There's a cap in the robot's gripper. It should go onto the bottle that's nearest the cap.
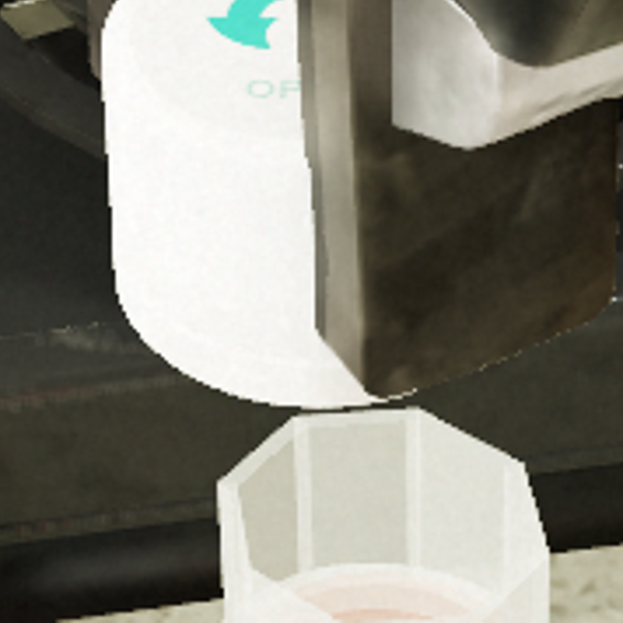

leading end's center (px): (310,272)
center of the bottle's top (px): (379,517)
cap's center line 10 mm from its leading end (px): (306,171)
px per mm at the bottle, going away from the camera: 9.5
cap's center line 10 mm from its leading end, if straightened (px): (307,170)
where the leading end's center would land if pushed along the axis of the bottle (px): (314,410)

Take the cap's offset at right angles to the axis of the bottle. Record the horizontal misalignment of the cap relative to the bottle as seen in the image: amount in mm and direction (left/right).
4.8 mm left

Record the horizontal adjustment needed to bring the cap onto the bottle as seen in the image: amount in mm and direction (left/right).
4.8 mm right

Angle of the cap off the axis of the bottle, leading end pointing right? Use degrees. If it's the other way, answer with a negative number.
0

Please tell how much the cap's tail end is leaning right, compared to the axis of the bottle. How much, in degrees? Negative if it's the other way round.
0

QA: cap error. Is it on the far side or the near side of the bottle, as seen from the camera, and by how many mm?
Far side, 11.5 mm

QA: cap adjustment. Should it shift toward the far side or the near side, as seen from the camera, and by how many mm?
Near side, 11.5 mm
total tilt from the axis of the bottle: 1°
